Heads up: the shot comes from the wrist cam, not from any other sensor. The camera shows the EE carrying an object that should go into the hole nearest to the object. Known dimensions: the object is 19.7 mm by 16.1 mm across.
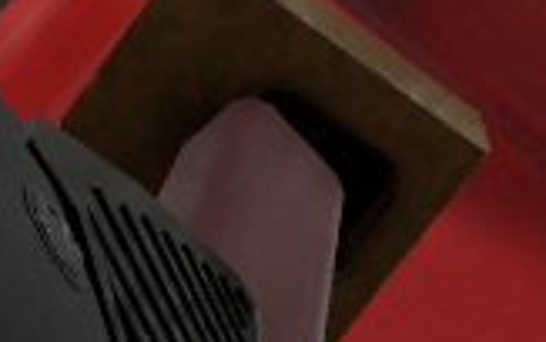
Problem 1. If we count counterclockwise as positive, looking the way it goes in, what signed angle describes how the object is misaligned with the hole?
-11°
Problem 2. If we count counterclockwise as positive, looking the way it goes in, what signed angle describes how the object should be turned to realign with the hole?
11°
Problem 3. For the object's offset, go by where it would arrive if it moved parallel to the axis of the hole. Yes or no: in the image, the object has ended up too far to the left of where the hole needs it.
Yes
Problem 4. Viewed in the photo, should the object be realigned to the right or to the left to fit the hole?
Right
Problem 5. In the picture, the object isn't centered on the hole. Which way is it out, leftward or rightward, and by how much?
Leftward, 5 mm
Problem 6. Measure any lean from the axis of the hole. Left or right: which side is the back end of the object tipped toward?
Left
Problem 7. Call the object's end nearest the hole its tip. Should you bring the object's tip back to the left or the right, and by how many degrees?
The left, 2°
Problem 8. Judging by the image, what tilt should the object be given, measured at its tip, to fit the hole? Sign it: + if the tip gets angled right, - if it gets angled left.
-2°
